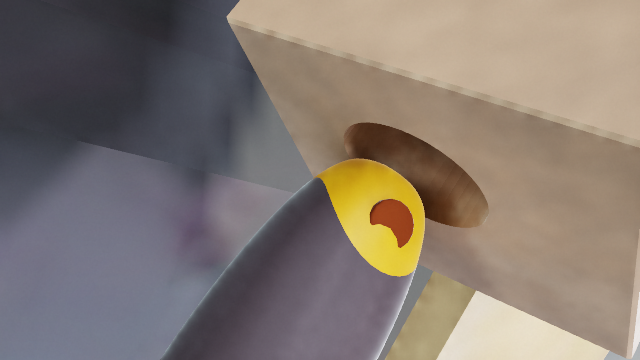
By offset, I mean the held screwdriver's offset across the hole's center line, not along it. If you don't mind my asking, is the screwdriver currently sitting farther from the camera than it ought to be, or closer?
farther

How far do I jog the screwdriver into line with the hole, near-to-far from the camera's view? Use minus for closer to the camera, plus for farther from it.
-5 mm

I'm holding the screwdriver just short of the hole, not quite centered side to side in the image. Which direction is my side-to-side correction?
Rightward.

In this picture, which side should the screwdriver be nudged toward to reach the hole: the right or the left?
It should be nudged toward the right.
